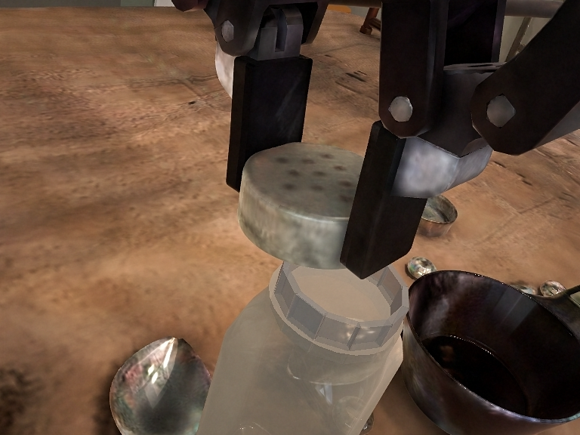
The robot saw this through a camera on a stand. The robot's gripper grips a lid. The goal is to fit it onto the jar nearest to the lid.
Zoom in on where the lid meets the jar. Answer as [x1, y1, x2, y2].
[120, 30, 420, 330]
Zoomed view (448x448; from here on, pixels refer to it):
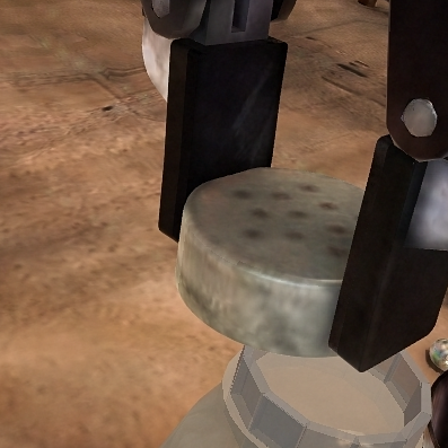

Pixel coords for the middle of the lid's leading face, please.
(285, 291)

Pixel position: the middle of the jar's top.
(339, 369)

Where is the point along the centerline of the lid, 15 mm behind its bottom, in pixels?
(300, 220)

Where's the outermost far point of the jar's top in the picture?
(356, 318)

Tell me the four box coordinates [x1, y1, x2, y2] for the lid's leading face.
[174, 235, 394, 361]

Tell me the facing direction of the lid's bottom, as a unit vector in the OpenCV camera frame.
[-0.16, 0.83, 0.54]

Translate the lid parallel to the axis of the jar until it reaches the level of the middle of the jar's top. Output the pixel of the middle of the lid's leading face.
(277, 313)

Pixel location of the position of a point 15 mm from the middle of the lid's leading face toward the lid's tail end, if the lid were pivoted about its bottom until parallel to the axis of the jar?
(310, 223)

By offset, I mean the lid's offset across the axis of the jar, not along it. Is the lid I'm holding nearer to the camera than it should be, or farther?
It's farther than it should be.

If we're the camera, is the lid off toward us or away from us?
away from us

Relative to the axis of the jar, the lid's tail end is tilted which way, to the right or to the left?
Left

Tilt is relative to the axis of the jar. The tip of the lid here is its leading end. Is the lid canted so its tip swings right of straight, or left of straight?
Right

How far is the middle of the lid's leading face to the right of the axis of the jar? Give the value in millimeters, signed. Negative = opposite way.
-14.3
